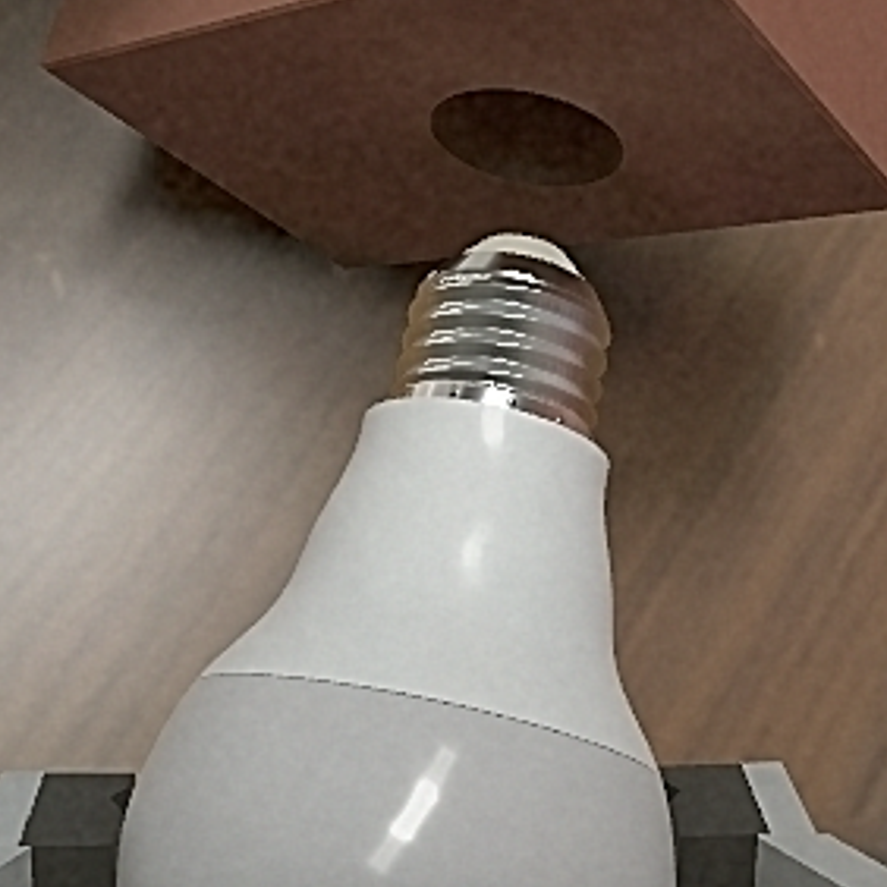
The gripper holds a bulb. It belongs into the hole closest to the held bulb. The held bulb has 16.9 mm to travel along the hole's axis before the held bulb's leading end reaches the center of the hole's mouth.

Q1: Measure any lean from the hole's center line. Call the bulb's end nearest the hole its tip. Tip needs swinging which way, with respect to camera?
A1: Toward the camera.
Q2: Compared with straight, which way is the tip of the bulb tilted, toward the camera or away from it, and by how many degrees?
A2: Away from the camera, 1.6°
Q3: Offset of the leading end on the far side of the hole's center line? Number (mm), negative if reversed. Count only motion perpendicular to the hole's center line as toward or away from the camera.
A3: -5.5
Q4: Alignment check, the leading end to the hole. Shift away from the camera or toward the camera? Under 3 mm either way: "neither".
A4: away
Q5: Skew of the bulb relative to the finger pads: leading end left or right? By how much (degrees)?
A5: right, 12.3°
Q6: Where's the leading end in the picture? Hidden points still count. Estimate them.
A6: (527, 241)
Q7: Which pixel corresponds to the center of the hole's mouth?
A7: (526, 139)
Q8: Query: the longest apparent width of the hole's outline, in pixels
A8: 197 px
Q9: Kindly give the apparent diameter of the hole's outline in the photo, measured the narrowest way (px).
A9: 90 px
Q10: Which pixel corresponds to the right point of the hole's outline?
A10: (623, 159)
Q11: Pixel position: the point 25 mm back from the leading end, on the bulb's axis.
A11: (489, 424)
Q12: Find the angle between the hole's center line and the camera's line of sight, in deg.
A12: 62.8°
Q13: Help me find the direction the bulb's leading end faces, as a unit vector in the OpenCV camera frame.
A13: [0.19, -0.90, 0.40]
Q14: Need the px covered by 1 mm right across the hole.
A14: 7.5
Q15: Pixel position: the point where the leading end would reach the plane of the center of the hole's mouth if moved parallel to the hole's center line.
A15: (550, 125)
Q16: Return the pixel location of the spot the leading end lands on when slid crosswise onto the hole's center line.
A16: (502, 253)
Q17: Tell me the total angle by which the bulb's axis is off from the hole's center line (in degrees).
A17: 1.6°
